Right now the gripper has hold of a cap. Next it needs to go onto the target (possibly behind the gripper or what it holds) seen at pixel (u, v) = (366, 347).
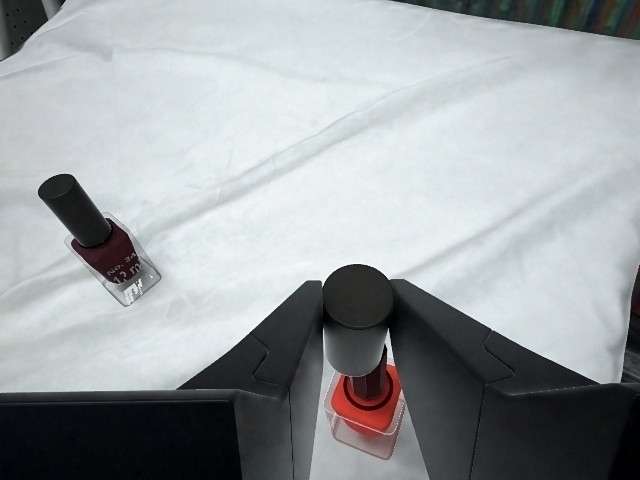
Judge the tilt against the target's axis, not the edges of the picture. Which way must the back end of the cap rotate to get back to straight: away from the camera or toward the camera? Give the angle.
Away from the camera, 4°
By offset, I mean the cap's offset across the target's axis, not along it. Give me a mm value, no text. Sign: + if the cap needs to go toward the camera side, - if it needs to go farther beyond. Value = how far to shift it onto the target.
-3
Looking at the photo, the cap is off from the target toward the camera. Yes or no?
Yes
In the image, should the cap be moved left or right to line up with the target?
Right
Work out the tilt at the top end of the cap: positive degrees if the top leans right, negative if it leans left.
+4°
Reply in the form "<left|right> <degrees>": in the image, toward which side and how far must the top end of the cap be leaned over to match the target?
left 4
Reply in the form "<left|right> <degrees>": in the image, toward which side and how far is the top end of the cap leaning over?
right 4
